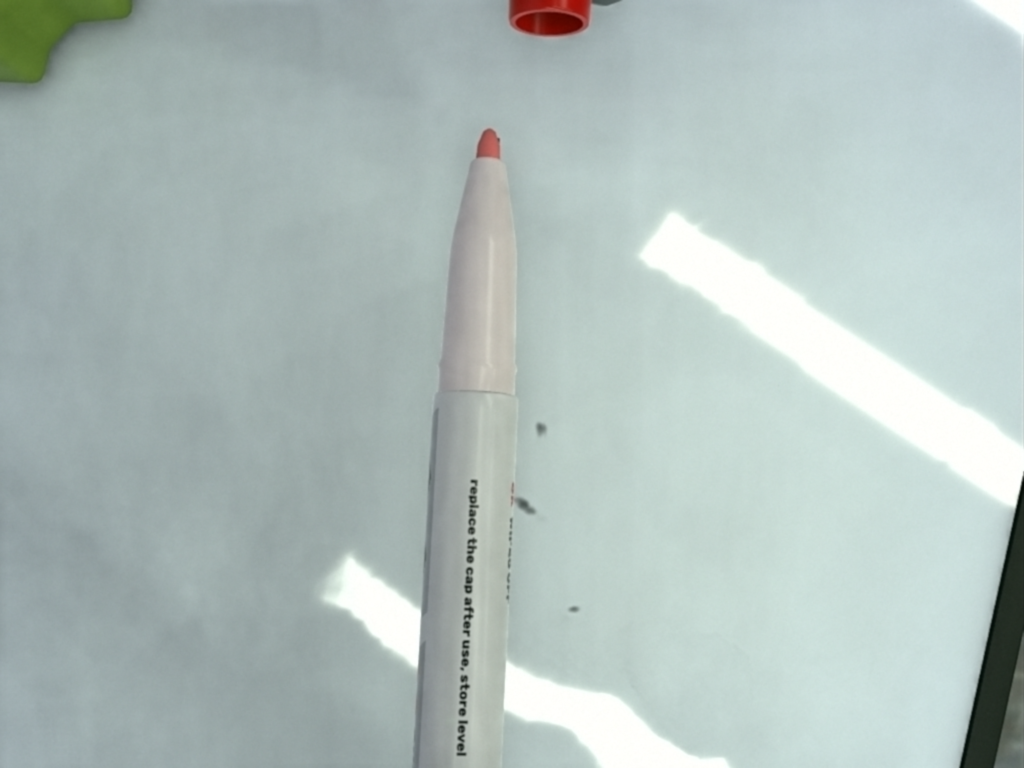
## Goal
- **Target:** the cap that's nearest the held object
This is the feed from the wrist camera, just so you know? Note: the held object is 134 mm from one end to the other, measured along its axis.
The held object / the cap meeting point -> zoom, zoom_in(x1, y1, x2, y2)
zoom_in(250, 0, 770, 520)
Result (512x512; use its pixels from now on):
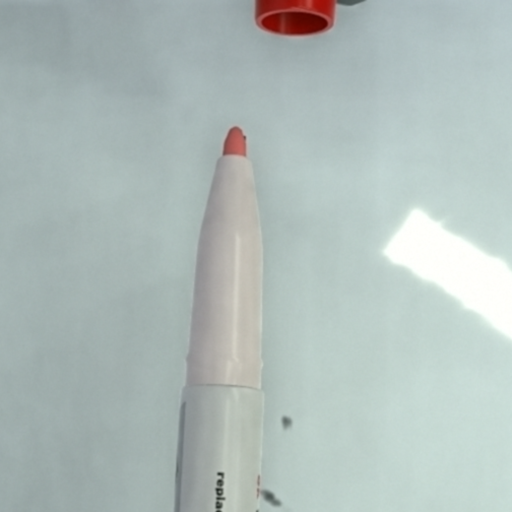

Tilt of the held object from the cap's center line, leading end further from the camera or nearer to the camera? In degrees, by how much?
8° further

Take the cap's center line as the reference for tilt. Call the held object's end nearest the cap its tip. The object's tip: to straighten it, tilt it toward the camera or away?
Toward, by 8°.

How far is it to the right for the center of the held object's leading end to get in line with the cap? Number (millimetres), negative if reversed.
+7.0

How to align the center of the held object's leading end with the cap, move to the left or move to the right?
right

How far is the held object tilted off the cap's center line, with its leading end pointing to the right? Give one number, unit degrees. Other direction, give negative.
+1

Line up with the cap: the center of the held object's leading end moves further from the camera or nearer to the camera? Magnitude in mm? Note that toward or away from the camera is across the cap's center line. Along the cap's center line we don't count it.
6.5 mm further

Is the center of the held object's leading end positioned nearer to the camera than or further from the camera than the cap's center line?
nearer
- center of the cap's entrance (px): (294, 23)
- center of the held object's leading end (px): (236, 127)
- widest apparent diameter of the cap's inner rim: 68 px
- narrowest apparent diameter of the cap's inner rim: 23 px
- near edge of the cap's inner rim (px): (295, 11)
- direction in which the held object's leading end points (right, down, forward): [0.05, -0.99, 0.12]
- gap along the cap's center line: 15.3 mm
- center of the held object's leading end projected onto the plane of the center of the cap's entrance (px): (240, 3)
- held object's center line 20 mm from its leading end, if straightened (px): (231, 288)
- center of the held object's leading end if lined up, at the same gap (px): (290, 141)
